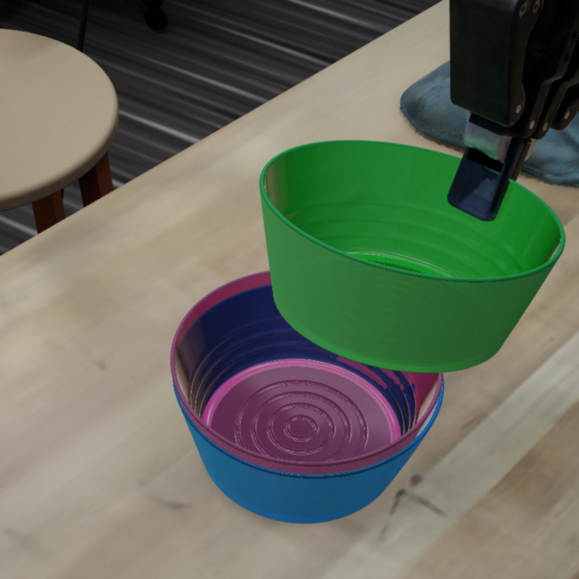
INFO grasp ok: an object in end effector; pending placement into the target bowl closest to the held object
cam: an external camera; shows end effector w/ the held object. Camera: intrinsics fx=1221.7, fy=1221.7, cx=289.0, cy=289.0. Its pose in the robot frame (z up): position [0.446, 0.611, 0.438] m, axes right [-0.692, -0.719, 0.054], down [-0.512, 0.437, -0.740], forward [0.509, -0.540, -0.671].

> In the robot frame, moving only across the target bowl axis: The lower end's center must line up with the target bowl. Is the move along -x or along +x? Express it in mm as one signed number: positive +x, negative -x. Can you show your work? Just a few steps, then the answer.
Move right ≈ -31.8 mm, along [-0.77, -0.64, 0.00]
Move farther from the camera ≈ 13.2 mm, along [0.64, -0.77, 0.00]
x: -31.8 × -0.77 + 13.2 × 0.64 = 32.9 mm
So: +32.9

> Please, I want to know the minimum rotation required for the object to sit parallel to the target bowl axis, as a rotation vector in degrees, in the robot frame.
[-14, -5, 0]

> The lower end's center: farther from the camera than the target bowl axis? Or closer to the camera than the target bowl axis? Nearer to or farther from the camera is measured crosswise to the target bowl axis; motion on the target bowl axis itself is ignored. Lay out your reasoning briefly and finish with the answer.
Lower end at [387, 312], target bowl at [306, 358]
Gap along the axis ≈ 44.8 mm
Pushed straight in, it lands at [376, 388]
Its miss has a component of 21.9 px closer to the camera
Scale that way ≈ 1.66 px/mm
Offset = 21.9 / 1.66 = 13.2 mm
So: Closer

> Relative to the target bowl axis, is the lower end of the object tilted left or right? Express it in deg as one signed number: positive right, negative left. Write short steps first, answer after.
Lower end at [387, 312]
50 mm back along its center line: [414, 201]
If it were straight, that would be at [402, 216]
The difference has a component of 11.5 px right
At about 2.64 px/mm, that's 11.5 / 2.64 = 4.4 mm
Its tail end leans asin(4.4 / 50) = 5° that way, so its lower end points left
So: -5

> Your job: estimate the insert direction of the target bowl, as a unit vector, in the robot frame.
[0.00, 0.00, -1.00]

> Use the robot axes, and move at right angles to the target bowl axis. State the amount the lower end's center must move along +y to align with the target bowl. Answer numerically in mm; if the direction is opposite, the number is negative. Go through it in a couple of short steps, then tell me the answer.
Move right ≈ -31.8 mm, along [-0.77, -0.64, 0.00]
Move farther from the camera ≈ 13.2 mm, along [0.64, -0.77, 0.00]
y: -31.8 × -0.64 + 13.2 × -0.77 = 10.2 mm
So: +10.2

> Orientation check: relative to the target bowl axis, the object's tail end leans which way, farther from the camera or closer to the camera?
Farther

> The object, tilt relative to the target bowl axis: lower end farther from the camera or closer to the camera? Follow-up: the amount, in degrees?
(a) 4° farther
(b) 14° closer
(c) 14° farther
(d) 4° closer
b
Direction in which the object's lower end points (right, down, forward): [-0.17, 0.86, 0.48]
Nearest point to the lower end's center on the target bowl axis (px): [313, 282]
